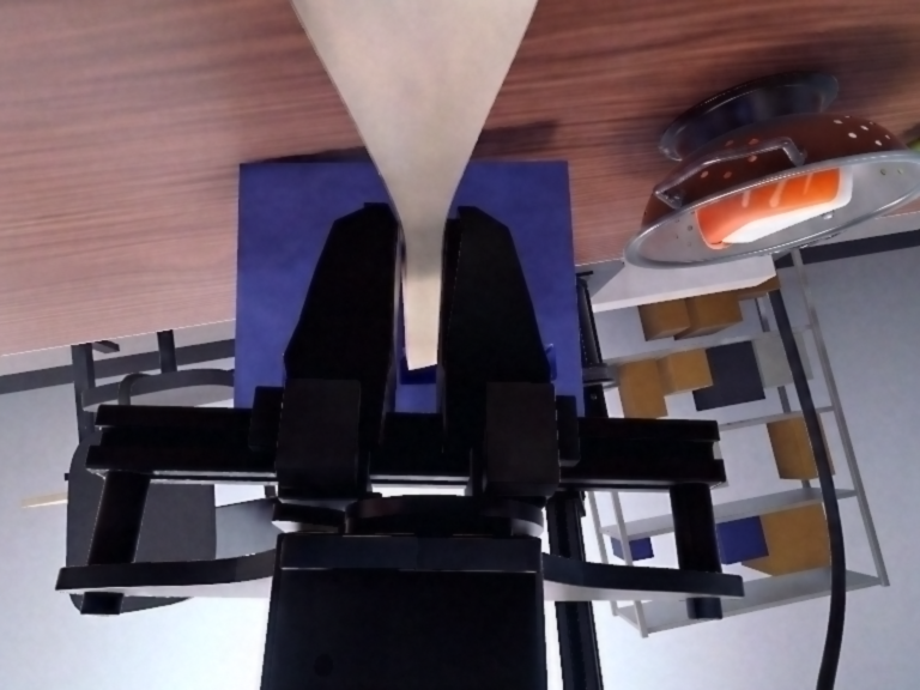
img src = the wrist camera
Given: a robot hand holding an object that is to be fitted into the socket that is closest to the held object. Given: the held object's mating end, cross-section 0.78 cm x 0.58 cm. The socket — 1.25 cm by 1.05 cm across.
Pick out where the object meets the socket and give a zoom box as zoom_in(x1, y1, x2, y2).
zoom_in(370, 290, 490, 410)
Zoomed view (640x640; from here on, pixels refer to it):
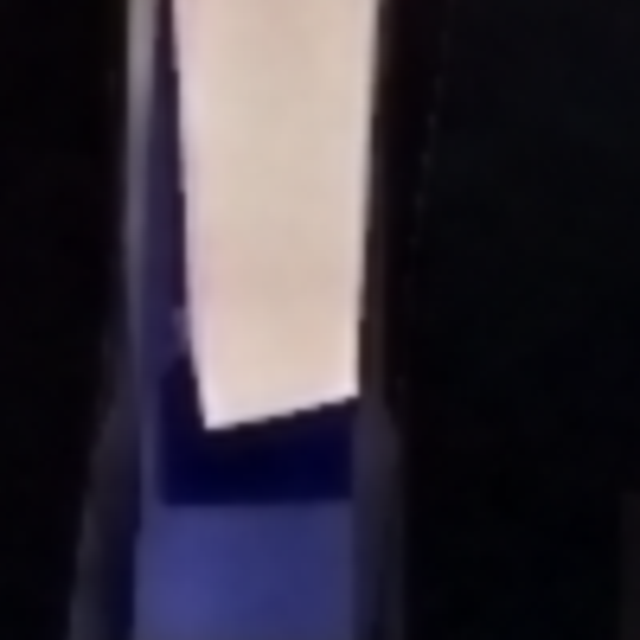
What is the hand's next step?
Swing the object's rear end 14 degrees toward the bottom of the picture, pivoting on its leading end. Roll it 8 degrees clockwise, as seen from its rear end. Then slide it straight in.
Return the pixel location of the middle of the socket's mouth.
(271, 404)
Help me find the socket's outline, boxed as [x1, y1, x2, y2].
[151, 304, 391, 507]
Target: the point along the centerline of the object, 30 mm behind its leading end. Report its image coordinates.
(264, 95)
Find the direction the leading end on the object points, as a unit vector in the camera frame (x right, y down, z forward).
[-0.04, 0.40, 0.91]
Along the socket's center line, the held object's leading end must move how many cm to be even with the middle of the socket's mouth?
Can't tell exactly when looking along the axis: about 0.10 to 2.10 cm. A look from the side would settle it.
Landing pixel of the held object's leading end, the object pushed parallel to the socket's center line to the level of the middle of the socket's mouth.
(272, 405)
